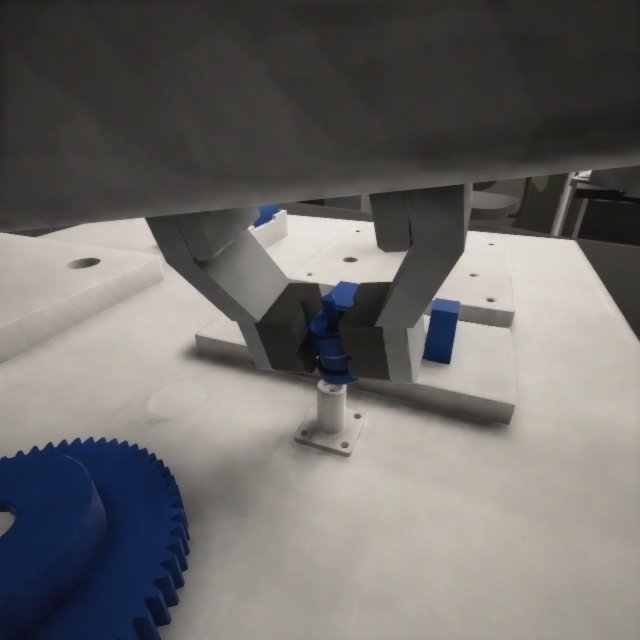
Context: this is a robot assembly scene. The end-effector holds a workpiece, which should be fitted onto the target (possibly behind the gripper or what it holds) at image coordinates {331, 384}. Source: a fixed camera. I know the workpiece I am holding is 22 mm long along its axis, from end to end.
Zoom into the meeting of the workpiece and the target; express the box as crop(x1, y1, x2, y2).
crop(210, 240, 420, 450)
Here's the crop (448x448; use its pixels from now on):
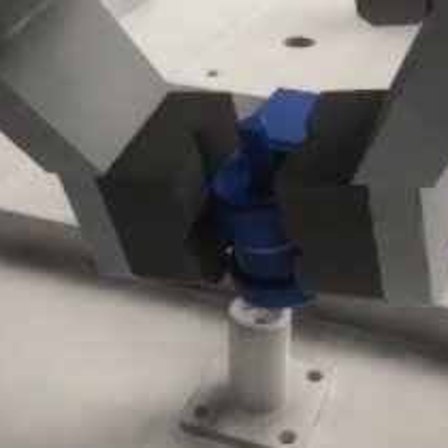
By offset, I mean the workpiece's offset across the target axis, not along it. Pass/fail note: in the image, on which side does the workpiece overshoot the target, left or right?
Right
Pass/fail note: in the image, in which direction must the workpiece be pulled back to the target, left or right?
Left
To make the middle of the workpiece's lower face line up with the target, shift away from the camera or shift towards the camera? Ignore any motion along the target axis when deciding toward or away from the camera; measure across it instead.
Away
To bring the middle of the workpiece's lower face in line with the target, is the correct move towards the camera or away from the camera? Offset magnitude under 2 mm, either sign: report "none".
Away
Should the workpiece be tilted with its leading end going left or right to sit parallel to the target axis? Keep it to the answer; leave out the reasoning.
Left
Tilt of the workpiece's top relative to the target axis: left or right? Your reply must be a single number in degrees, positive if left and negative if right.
12
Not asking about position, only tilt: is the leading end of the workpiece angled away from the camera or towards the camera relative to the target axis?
Away
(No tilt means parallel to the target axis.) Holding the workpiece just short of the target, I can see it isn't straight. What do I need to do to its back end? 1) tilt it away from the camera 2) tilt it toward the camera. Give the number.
1
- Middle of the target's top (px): (259, 309)
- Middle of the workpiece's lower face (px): (285, 272)
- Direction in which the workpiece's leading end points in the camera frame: [0.21, 0.82, 0.53]
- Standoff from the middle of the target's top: 8.5 mm
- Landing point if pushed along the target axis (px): (283, 327)
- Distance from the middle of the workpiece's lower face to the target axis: 4.7 mm
